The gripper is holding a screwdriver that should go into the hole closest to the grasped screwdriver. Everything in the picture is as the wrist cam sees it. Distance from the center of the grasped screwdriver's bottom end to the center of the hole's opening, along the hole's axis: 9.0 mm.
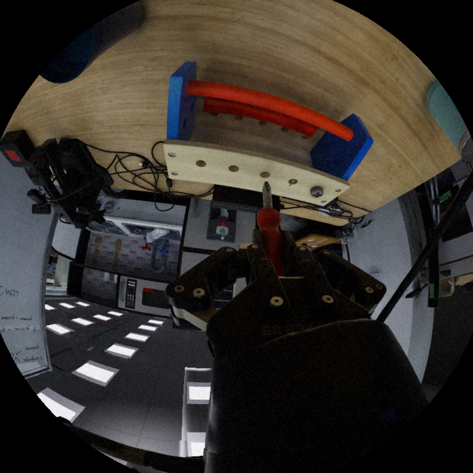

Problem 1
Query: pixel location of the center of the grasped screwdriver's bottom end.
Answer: (266, 182)
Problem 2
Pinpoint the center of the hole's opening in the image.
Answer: (265, 175)
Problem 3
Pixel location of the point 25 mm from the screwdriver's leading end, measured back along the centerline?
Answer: (267, 196)
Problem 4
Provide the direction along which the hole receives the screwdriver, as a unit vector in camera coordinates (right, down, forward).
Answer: [0.06, -0.95, 0.30]
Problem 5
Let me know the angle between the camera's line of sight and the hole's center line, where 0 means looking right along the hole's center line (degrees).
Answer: 52
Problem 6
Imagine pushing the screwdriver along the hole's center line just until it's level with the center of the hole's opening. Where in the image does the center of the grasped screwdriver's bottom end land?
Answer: (266, 176)
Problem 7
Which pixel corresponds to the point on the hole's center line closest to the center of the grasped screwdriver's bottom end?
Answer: (265, 180)
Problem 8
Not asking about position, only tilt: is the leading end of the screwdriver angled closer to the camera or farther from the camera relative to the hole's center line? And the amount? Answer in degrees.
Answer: 13 degrees farther
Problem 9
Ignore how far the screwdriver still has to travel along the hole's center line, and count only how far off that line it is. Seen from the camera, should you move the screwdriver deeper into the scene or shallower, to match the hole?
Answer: Shallower
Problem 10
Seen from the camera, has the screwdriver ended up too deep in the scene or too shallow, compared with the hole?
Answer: Too deep
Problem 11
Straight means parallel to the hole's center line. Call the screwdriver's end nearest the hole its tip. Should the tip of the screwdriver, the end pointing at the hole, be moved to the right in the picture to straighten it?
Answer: Yes
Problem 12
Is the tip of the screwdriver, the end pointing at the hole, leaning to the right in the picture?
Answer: No
